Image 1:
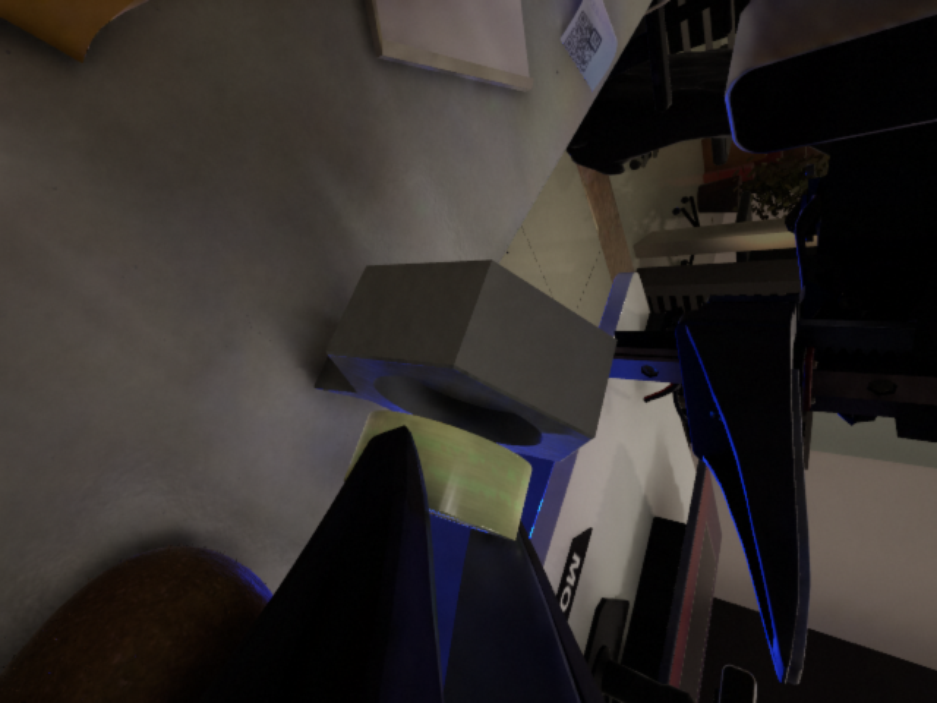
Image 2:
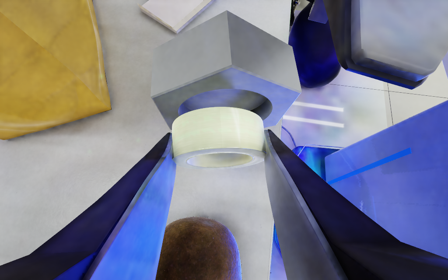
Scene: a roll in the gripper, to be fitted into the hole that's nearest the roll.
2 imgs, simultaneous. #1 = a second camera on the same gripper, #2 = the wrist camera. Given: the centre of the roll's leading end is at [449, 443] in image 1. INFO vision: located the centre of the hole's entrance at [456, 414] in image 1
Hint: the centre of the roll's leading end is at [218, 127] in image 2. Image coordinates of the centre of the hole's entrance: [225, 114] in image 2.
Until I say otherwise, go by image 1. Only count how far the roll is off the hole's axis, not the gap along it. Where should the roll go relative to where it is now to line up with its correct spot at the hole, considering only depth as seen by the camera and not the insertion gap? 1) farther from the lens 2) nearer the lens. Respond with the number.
1
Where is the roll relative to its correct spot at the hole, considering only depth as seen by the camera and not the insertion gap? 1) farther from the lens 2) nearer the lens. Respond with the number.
2
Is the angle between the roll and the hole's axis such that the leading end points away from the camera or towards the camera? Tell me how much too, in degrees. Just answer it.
0°
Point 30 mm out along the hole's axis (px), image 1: [419, 521]
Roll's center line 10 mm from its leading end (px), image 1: [437, 480]
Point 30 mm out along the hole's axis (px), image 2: [229, 168]
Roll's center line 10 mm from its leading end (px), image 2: [219, 146]
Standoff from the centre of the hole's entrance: 9.3 mm
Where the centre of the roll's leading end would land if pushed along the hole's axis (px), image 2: [217, 111]
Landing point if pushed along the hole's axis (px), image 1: [461, 410]
